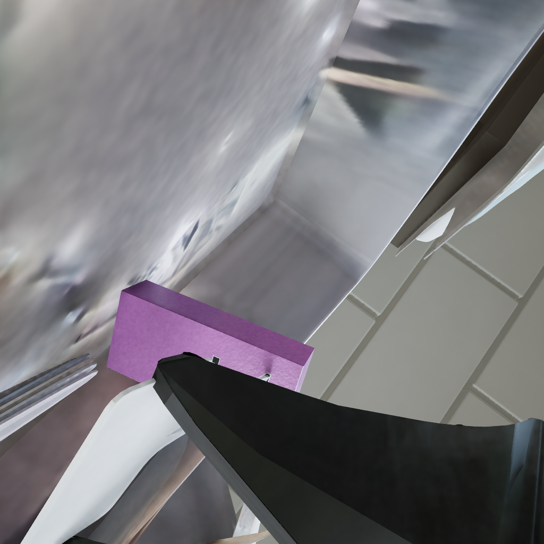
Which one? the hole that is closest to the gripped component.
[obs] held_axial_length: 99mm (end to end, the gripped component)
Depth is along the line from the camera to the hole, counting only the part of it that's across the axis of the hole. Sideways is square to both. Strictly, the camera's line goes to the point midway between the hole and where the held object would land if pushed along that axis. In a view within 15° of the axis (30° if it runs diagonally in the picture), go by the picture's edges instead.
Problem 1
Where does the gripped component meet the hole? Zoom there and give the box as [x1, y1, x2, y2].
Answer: [210, 330, 310, 430]
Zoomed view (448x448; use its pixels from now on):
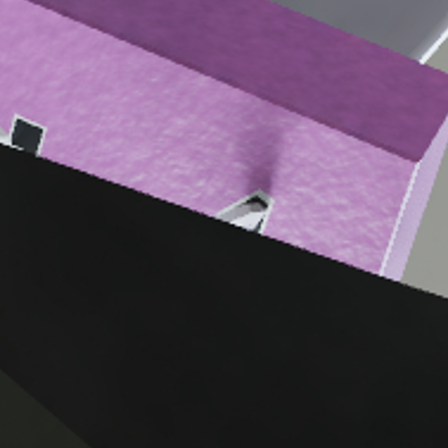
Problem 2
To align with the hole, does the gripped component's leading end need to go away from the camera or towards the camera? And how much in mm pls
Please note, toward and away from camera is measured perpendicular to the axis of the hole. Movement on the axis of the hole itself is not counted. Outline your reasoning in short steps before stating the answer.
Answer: Leading end at (256,215), hole at (238,228)
Gap along the axis ≈ 0.4 mm
Pushed straight in, it lands at (258,213)
Its miss has a component of 24.3 px towards the camera
Scale that way ≈ 9.89 px/mm
Offset = 24.3 / 9.89 = 2.5 mm
Answer: Away, 2.5 mm
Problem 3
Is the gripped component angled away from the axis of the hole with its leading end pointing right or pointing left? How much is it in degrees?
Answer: Right, 12°
